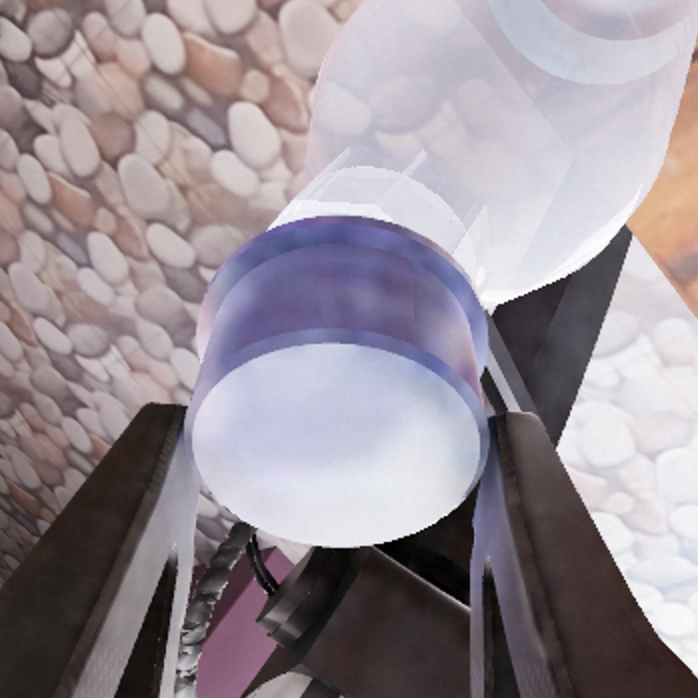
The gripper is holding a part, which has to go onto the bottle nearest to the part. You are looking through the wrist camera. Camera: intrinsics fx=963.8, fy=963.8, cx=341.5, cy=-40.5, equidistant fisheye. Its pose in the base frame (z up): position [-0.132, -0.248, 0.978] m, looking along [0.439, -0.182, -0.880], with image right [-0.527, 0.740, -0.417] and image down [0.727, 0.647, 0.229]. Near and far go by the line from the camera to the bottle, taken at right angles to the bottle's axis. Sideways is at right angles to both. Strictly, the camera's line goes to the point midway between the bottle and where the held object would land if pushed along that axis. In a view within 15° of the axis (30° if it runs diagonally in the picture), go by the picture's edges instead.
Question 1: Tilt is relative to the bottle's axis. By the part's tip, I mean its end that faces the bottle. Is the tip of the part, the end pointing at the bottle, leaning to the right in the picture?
No
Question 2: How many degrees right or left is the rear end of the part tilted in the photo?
19° right.
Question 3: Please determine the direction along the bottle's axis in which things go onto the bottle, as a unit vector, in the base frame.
[0.00, 0.00, -1.00]
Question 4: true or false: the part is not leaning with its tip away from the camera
false
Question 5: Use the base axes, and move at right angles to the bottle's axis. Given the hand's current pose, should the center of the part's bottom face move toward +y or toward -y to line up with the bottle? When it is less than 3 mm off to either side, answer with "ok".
ok
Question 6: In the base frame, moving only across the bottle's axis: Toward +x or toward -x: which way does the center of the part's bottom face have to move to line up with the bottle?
+x
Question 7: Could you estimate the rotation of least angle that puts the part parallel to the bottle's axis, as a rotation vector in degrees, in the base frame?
[18, 14, 0]
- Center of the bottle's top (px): x=350, y=295
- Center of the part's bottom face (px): x=342, y=338
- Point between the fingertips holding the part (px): x=338, y=442
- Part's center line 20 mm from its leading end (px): x=335, y=455
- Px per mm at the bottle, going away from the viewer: 6.2
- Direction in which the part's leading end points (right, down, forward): [0.03, -0.23, 0.97]
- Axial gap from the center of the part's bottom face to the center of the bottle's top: 7.3 mm
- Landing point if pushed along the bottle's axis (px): x=367, y=305
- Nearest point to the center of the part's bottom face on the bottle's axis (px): x=323, y=327
